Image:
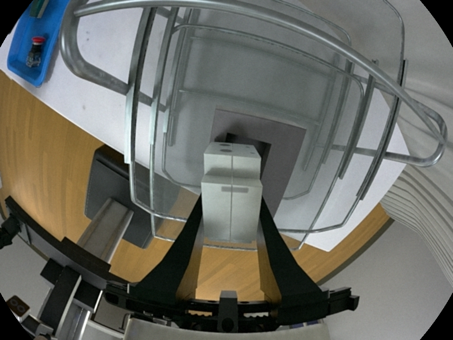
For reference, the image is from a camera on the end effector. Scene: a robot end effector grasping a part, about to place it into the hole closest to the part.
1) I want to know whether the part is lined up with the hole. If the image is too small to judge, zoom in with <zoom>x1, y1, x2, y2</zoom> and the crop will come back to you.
<zoom>140, 140, 310, 310</zoom>
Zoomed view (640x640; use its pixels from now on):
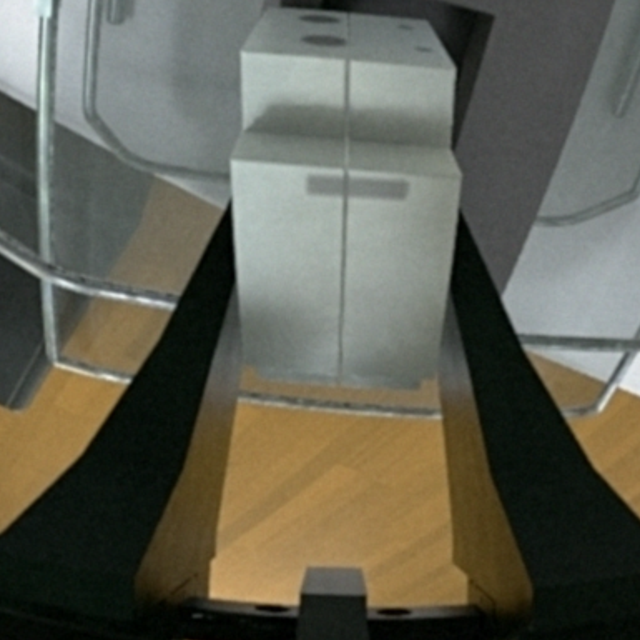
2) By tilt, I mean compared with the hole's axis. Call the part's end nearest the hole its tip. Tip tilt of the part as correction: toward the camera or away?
As correction, the tip should be tilted 4° toward the camera.
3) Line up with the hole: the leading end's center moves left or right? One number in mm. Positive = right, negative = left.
7.8
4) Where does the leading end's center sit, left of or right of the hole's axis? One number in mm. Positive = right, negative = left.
-7.8
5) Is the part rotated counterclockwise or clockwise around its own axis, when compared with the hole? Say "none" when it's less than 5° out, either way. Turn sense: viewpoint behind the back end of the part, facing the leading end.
counterclockwise
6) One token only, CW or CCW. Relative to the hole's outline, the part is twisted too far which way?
CCW
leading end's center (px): (344, 160)
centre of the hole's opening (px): (376, 144)
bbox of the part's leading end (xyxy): [268, 8, 427, 284]
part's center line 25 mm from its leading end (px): (343, 221)
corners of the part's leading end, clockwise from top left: (268, 8), (427, 11), (406, 284), (275, 281)
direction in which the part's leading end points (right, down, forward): [0.03, -0.40, 0.92]
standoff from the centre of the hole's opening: 6.7 mm
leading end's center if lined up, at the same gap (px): (379, 159)
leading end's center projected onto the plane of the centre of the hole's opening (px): (342, 145)
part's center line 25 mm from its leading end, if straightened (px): (353, 227)
